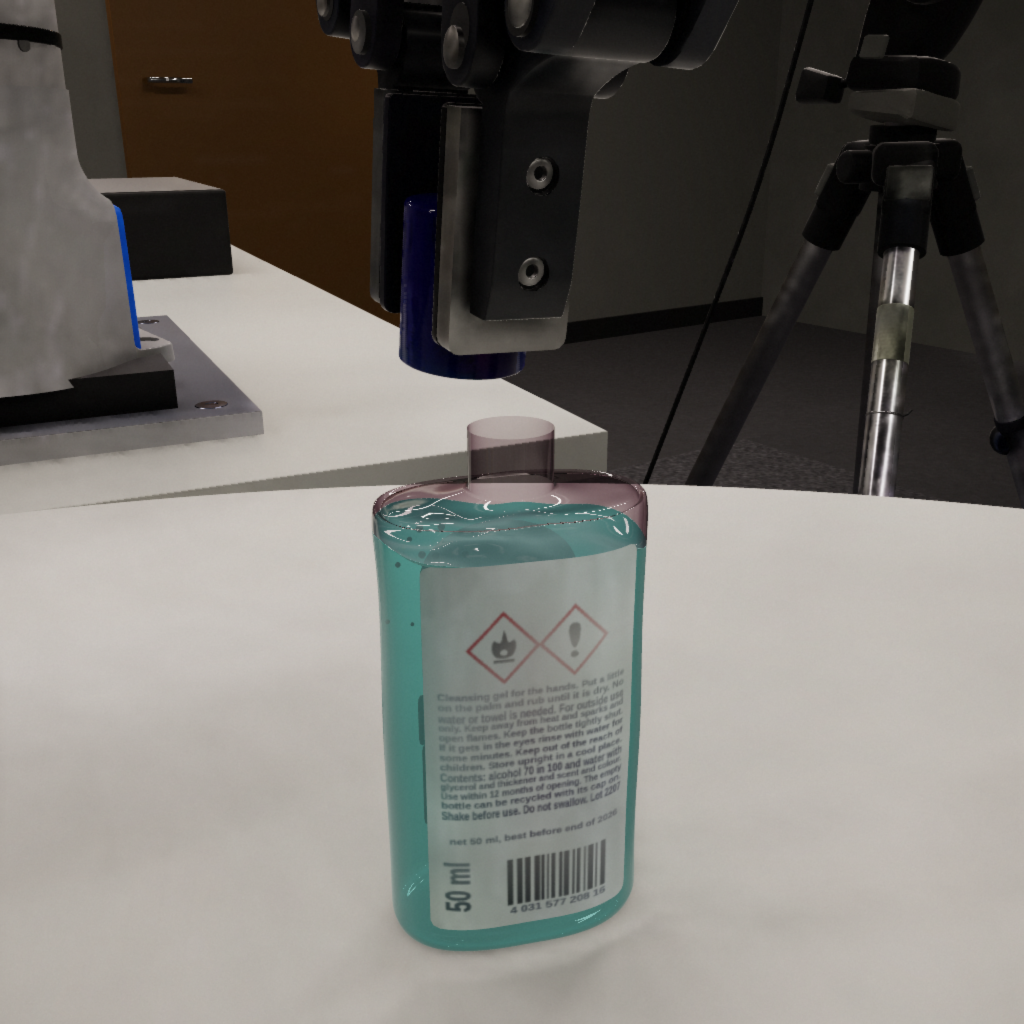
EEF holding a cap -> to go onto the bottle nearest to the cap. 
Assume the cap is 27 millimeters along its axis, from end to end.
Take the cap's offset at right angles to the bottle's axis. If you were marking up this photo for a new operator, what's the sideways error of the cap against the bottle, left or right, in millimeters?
Left, 8.5 mm
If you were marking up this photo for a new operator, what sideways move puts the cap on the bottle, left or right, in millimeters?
Right, 8.5 mm
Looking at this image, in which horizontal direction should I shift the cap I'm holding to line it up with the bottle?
To the right.
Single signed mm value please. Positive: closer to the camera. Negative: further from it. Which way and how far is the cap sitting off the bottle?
-9.1
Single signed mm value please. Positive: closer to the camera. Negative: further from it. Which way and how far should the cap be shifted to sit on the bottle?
9.1
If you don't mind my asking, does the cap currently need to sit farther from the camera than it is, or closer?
closer
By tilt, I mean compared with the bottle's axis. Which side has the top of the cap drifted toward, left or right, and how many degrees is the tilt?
Right, 6°
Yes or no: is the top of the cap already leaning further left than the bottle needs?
no
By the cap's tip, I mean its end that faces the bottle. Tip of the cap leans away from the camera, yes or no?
Yes
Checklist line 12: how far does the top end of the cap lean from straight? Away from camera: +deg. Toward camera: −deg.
-5°
